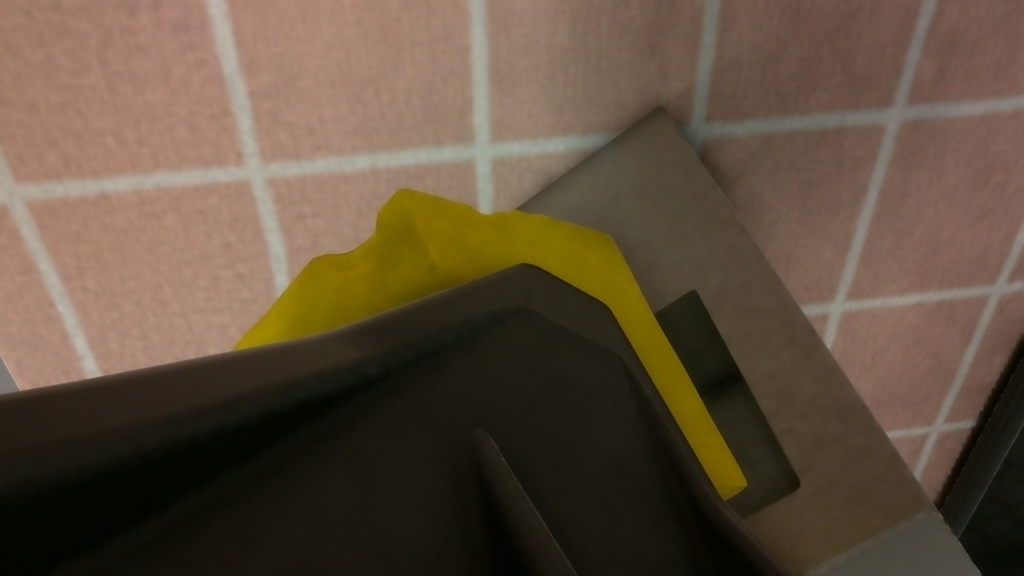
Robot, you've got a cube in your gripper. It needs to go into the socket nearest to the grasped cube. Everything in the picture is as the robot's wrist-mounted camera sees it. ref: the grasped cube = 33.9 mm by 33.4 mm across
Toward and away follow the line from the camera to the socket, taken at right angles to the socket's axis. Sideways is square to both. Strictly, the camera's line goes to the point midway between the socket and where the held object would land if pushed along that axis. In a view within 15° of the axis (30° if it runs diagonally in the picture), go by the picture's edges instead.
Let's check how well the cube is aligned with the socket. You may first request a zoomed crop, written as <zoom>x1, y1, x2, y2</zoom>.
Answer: <zoom>310, 16, 870, 576</zoom>
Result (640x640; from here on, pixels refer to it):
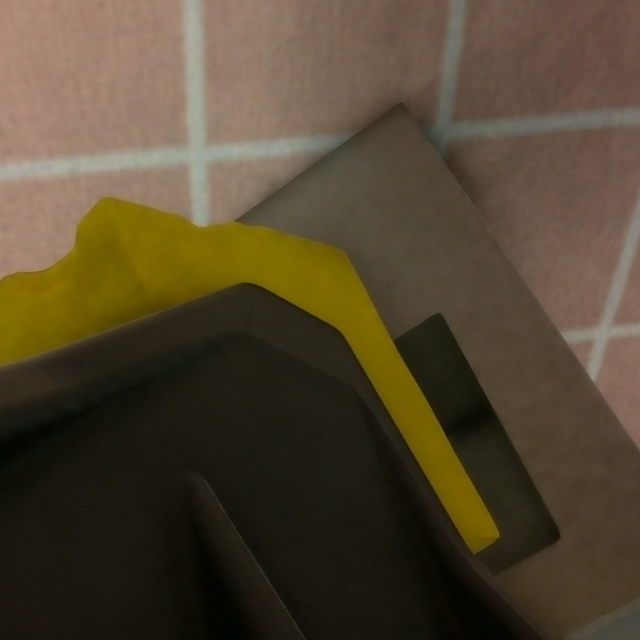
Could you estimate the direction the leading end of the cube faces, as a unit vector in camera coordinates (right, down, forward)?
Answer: [0.67, 0.14, 0.73]
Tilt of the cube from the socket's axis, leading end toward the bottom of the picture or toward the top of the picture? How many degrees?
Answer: Up, 23°
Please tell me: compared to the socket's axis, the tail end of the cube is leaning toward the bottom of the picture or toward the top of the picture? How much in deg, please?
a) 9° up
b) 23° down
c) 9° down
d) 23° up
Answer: b
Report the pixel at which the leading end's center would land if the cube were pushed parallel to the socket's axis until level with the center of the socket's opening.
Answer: (350, 510)
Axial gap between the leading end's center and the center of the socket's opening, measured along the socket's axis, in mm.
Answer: 10.0 mm
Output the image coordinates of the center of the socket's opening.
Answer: (361, 489)
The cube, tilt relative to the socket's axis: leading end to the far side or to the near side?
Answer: Far side
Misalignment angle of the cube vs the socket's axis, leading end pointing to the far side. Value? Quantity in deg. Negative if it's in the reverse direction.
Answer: 14
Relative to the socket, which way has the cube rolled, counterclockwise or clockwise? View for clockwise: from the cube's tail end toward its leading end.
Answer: Clockwise
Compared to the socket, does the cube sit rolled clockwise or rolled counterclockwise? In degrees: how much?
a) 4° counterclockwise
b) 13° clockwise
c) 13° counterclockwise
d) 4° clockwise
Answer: d
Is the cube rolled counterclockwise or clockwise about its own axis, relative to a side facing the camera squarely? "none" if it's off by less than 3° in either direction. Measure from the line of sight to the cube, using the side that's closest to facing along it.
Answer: Counterclockwise
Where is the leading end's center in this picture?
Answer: (301, 468)
